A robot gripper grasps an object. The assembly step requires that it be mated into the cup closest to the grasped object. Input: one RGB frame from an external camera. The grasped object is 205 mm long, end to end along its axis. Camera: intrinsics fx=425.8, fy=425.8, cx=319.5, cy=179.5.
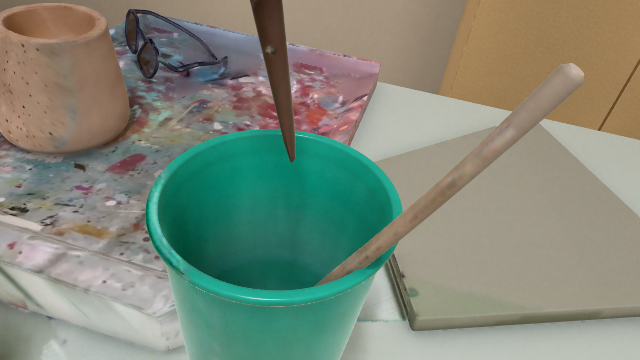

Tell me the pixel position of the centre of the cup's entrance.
(279, 194)
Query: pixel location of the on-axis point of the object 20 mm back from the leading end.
(283, 101)
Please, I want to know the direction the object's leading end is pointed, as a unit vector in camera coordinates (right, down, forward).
[0.09, 0.76, 0.64]
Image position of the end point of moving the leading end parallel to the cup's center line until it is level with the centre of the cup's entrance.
(288, 200)
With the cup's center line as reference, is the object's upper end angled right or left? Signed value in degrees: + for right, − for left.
-12
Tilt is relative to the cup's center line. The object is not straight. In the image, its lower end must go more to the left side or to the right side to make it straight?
left
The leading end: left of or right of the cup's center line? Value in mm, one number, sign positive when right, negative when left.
+3.5
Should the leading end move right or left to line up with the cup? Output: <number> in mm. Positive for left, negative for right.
+3.5
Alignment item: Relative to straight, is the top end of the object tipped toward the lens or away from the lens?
The top end is tipped 2° toward the lens.
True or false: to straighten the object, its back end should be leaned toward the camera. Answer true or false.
false
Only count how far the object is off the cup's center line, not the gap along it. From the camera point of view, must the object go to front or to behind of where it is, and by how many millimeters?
To behind, 3.1 mm
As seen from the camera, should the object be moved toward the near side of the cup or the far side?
far
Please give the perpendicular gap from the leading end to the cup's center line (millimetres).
4.7 mm
